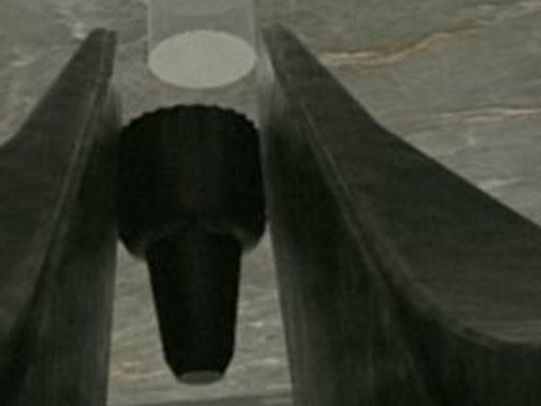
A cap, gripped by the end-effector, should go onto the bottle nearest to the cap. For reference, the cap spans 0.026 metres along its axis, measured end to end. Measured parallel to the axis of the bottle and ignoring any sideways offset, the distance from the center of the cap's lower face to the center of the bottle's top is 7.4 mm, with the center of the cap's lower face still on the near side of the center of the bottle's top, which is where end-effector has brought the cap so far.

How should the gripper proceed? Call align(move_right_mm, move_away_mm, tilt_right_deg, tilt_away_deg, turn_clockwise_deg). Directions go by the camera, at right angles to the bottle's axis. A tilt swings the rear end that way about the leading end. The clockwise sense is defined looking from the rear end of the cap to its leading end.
align(1.8, -3.4, -1, -2, 0)
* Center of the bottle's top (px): (201, 60)
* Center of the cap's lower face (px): (187, 136)
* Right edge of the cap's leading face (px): (259, 132)
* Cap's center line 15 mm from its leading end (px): (194, 272)
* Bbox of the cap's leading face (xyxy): [116, 102, 258, 167]
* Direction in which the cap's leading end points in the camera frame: [-0.07, -0.81, 0.59]
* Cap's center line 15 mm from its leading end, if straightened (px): (191, 270)
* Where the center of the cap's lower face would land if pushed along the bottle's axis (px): (186, 77)
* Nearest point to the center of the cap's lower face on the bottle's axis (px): (204, 120)
